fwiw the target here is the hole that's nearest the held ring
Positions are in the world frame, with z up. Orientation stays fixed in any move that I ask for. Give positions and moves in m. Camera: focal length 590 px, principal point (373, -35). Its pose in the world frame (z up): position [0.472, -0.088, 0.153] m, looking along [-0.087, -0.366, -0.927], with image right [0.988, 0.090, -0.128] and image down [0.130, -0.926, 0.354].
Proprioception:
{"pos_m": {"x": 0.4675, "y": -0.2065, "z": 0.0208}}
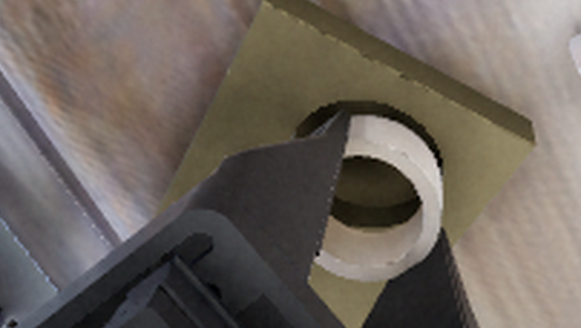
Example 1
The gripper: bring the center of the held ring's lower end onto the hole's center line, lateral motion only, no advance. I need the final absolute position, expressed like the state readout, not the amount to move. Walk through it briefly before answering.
Now at {"x": 0.4675, "y": -0.2065, "z": 0.0208}
Move by {"x": -0.0021, "y": 0.0016, "z": 0.0000}
x: 0.4675 - 0.0021 = 0.4654
y: -0.2065 + 0.0016 = -0.2049
z: 0.0208 + 0.0000 = 0.0208
Answer: {"x": 0.4654, "y": -0.2049, "z": 0.0208}
